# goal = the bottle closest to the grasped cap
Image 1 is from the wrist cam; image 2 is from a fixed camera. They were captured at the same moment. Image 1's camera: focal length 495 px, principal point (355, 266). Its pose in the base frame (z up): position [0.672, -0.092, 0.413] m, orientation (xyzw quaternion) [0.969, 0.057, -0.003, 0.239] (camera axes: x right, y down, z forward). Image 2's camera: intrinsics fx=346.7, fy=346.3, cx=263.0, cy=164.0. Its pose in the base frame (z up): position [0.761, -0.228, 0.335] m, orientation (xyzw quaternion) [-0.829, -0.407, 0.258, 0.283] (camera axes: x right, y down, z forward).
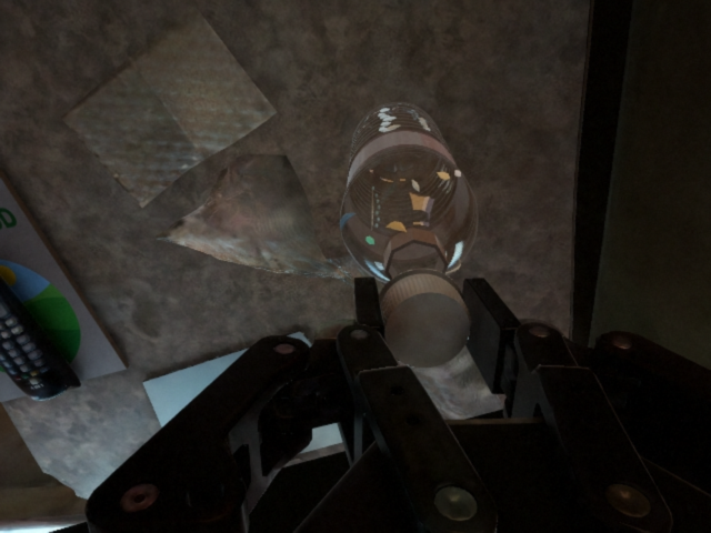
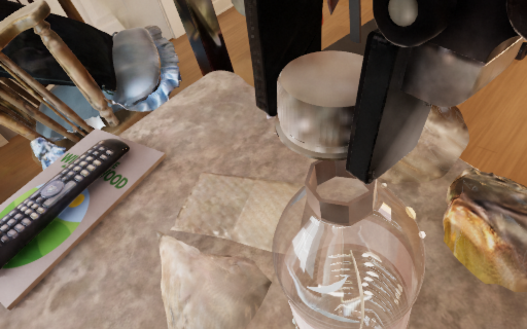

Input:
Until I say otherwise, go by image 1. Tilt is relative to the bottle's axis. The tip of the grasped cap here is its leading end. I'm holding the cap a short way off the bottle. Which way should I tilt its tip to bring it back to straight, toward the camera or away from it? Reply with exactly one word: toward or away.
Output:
toward
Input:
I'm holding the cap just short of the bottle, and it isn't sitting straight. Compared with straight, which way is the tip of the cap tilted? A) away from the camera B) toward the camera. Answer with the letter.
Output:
A
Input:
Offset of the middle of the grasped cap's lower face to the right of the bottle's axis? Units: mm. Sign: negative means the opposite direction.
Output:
-1
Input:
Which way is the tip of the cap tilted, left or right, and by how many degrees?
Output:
Left, 5.5 degrees
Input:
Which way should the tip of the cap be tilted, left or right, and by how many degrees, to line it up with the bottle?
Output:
Right, 5.5 degrees
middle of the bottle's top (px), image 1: (416, 268)
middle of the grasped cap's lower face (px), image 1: (419, 309)
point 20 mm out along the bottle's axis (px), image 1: (420, 295)
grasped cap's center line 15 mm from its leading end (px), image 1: (427, 330)
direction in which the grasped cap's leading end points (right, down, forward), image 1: [-0.04, -0.36, 0.93]
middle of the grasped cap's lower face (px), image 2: (328, 124)
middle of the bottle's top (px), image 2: (340, 177)
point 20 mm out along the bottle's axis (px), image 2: (337, 133)
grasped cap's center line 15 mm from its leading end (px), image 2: (332, 78)
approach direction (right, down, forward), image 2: [0.20, 0.68, 0.71]
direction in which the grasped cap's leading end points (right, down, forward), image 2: [0.06, 0.70, 0.71]
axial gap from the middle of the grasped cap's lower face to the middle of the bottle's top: 25 mm
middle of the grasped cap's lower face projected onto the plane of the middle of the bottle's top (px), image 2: (333, 180)
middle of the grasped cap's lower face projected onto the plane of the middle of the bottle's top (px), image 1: (414, 274)
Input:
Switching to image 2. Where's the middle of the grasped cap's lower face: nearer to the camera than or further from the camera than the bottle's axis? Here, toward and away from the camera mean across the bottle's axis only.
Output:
nearer
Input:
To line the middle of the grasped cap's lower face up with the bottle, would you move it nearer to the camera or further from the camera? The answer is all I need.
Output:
further
